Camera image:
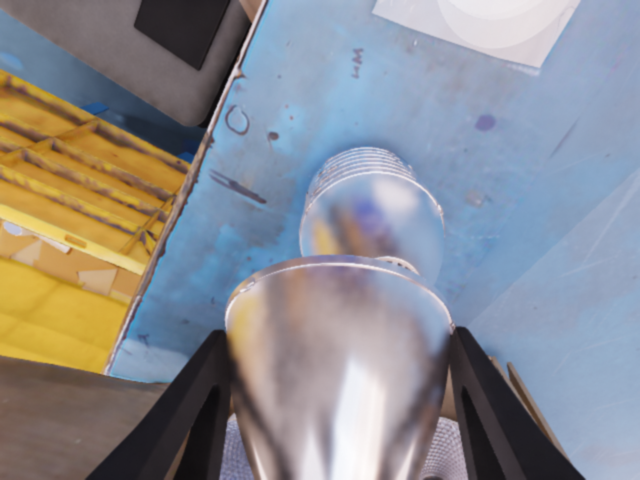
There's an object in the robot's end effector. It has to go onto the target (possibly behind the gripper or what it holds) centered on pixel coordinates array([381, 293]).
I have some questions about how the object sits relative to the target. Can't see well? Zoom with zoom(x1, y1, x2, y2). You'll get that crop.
zoom(120, 100, 500, 480)
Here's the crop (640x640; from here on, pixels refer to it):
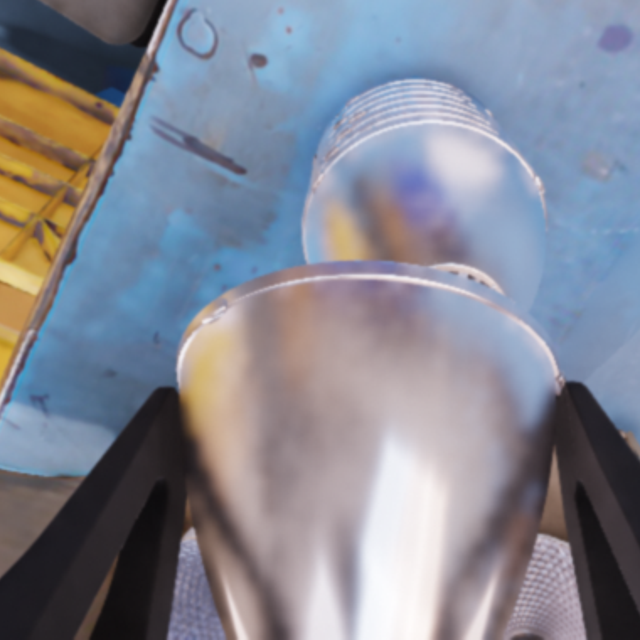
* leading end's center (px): (364, 388)
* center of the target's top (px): (441, 325)
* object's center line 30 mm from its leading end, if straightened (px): (365, 533)
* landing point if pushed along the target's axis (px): (364, 323)

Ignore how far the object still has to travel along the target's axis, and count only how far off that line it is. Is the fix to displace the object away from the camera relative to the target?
Yes

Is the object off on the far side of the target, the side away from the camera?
No

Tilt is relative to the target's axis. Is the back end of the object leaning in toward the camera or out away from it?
away

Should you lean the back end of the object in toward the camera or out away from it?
toward

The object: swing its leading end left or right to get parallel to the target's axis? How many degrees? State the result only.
left, 3°

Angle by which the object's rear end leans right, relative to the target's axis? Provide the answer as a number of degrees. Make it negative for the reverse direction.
-3
